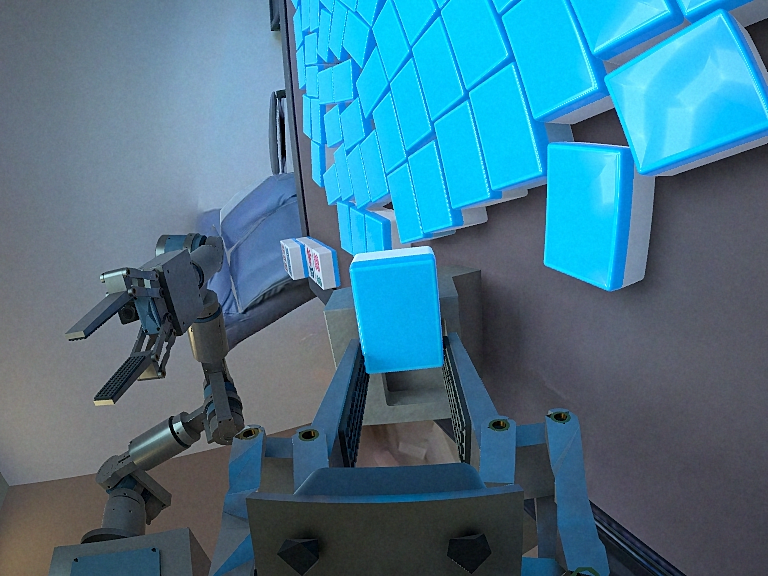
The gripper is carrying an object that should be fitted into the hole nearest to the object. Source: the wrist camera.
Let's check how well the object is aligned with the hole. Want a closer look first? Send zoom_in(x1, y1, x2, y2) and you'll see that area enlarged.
zoom_in(210, 140, 590, 520)
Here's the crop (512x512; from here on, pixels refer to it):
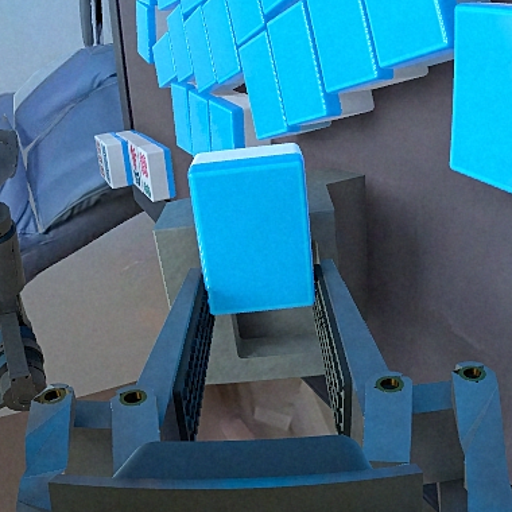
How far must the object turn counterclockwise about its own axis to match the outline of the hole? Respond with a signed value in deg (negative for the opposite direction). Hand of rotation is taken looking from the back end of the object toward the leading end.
1
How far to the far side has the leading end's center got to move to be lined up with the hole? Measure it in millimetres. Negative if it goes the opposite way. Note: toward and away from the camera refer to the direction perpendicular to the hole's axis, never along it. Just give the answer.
41
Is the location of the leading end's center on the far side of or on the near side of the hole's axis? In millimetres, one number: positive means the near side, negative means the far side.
41
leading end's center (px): (254, 217)
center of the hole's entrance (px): (275, 302)
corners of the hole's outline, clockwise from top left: (220, 249), (317, 238), (325, 350), (238, 358)
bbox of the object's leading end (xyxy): [193, 141, 310, 286]
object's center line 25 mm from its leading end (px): (254, 242)
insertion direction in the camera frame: [0.06, -0.32, 0.95]
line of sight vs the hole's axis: 30°
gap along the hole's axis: 10 mm
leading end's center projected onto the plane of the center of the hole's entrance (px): (254, 207)
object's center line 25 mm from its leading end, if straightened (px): (252, 245)
